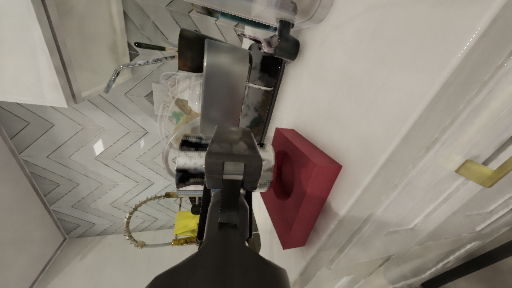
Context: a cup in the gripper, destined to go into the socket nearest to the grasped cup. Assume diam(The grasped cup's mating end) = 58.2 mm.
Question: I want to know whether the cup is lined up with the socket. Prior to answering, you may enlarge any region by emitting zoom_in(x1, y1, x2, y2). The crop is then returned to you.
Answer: zoom_in(140, 60, 320, 240)
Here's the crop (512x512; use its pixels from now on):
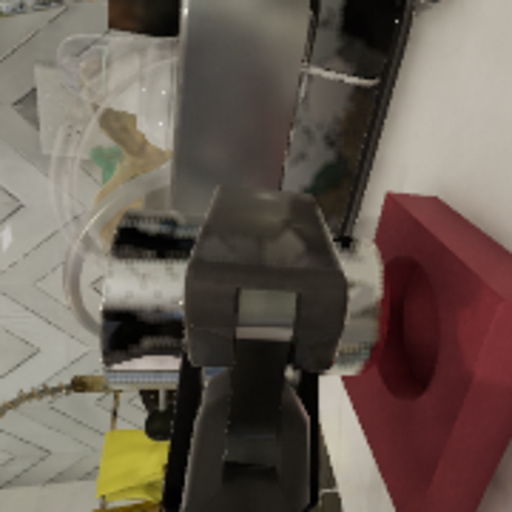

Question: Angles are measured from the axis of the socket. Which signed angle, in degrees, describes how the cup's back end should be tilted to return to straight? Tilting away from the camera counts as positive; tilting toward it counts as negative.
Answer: -7°

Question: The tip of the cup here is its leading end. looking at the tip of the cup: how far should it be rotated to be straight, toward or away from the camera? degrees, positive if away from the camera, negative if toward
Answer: +7°

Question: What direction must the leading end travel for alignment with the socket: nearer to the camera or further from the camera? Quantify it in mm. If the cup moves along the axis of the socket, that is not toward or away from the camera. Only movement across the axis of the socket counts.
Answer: Unclear from this view: probably between 2.0 mm further and 13.0 mm further. I'd look again from closer, or from another side.

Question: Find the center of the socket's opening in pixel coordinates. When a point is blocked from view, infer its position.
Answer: (400, 326)

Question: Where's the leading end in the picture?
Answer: (370, 305)

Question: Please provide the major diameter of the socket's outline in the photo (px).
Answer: 148 px

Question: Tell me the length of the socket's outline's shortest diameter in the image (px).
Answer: 69 px

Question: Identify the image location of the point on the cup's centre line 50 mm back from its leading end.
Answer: (252, 301)

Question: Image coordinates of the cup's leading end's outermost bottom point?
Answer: (369, 368)

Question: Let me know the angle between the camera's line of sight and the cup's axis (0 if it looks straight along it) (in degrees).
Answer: 73°

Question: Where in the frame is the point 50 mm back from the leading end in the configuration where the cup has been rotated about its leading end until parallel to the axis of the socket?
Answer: (254, 303)

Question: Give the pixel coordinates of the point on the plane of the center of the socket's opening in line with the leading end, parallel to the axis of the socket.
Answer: (403, 305)
